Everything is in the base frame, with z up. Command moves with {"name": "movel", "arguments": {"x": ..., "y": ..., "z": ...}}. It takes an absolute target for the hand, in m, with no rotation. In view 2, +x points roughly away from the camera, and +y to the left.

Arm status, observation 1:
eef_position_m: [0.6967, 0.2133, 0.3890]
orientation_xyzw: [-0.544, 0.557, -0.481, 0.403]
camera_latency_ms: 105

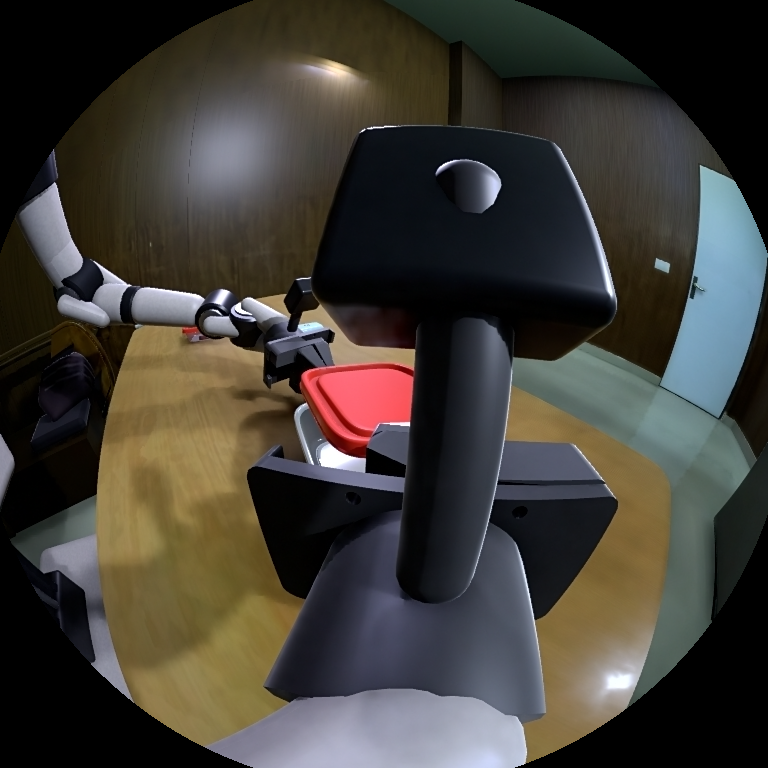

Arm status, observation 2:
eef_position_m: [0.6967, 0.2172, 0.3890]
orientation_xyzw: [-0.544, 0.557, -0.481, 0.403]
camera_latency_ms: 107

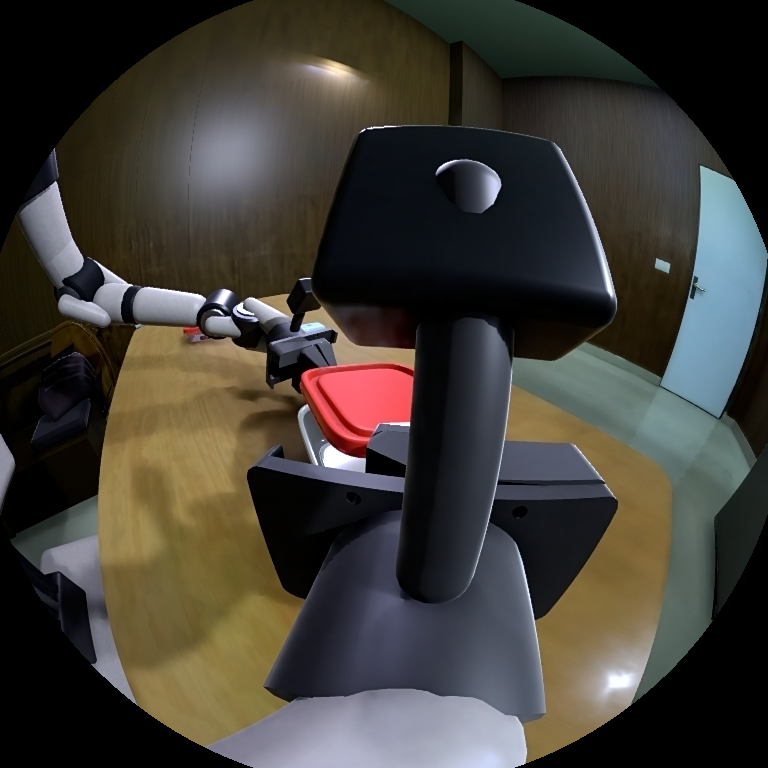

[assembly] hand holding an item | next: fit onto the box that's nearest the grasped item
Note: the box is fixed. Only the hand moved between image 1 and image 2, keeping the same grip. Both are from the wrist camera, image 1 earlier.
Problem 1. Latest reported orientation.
[-0.544, 0.557, -0.481, 0.403]
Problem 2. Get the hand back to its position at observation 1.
{"name": "movel", "arguments": {"x": 0.6967, "y": 0.2133, "z": 0.3890}}
